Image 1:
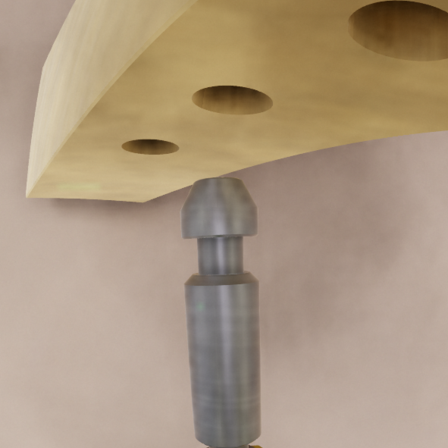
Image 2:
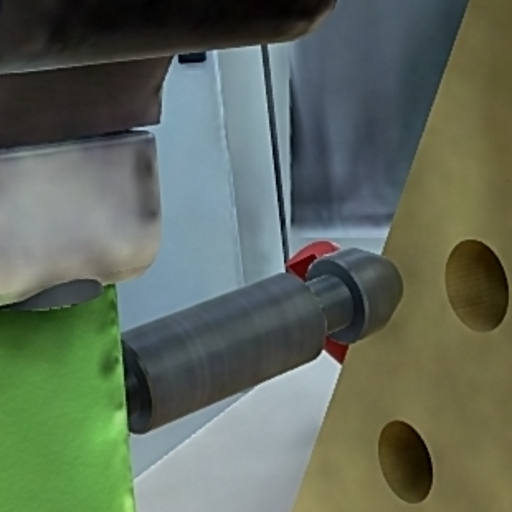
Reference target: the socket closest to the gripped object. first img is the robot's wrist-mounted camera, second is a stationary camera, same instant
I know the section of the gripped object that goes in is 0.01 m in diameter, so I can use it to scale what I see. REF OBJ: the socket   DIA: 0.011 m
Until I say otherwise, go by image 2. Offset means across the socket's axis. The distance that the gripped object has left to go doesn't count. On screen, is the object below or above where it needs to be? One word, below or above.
above

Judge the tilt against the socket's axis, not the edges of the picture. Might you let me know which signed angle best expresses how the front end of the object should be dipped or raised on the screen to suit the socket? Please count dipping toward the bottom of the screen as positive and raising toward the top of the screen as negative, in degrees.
+7°

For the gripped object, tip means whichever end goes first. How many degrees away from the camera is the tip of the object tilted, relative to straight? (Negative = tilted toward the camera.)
5°

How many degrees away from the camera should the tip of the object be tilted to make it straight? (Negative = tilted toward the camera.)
-5°
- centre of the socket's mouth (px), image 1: (232, 101)
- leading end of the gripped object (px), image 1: (218, 179)
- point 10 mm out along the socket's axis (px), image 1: (225, 165)
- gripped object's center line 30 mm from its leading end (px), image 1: (226, 394)
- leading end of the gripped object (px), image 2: (384, 281)
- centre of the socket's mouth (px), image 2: (476, 286)
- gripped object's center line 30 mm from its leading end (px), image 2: (172, 366)
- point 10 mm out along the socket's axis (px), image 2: (410, 301)
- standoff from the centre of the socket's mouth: 12.9 mm
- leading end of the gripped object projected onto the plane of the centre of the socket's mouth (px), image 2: (471, 261)
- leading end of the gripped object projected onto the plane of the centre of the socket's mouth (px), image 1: (227, 93)

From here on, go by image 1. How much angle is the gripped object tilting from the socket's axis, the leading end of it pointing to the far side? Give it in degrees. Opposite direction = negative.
-5

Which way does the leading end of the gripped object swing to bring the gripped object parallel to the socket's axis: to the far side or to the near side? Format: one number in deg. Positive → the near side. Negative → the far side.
-5
